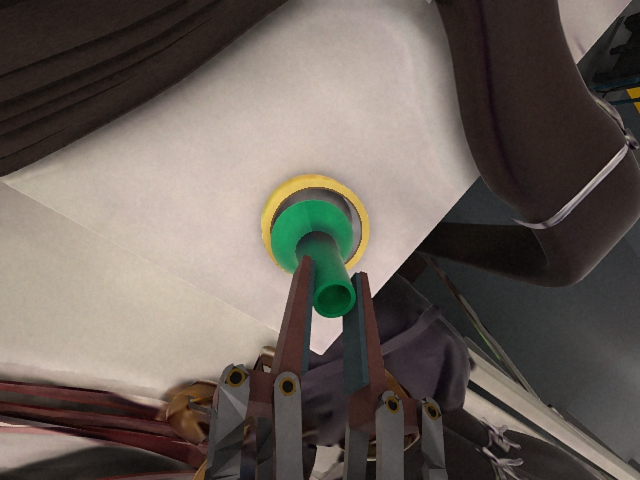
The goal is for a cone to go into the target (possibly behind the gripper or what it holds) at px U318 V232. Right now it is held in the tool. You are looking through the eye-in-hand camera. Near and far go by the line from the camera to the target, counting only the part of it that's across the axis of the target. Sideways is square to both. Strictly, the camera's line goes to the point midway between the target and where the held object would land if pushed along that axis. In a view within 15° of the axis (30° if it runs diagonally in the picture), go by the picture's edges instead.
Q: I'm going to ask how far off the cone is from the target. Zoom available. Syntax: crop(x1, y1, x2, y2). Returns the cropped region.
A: crop(220, 140, 430, 350)
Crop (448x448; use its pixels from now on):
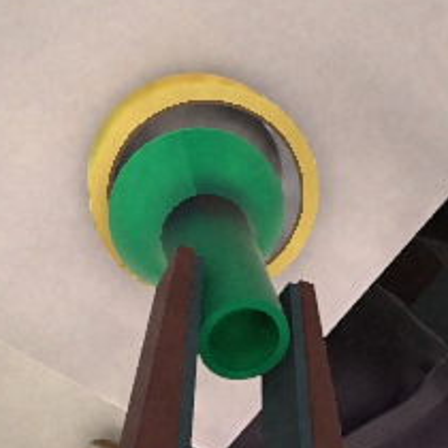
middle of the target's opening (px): (209, 197)
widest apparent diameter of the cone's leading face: 176 px
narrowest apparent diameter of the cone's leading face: 162 px
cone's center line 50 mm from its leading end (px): (216, 269)
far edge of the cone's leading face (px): (233, 283)
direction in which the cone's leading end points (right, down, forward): [-0.15, -0.34, 0.93]
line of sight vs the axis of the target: 19°

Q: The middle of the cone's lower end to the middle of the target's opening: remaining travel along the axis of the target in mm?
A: Hard to tell from this far: probably 0 to 18 mm. A closer look would help.
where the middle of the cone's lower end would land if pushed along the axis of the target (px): (194, 206)

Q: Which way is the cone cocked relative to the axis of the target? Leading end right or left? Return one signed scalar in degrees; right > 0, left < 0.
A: 2

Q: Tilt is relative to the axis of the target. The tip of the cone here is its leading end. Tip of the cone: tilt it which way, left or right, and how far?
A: 2° to the left

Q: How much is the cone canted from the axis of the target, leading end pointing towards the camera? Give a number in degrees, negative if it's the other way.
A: 2
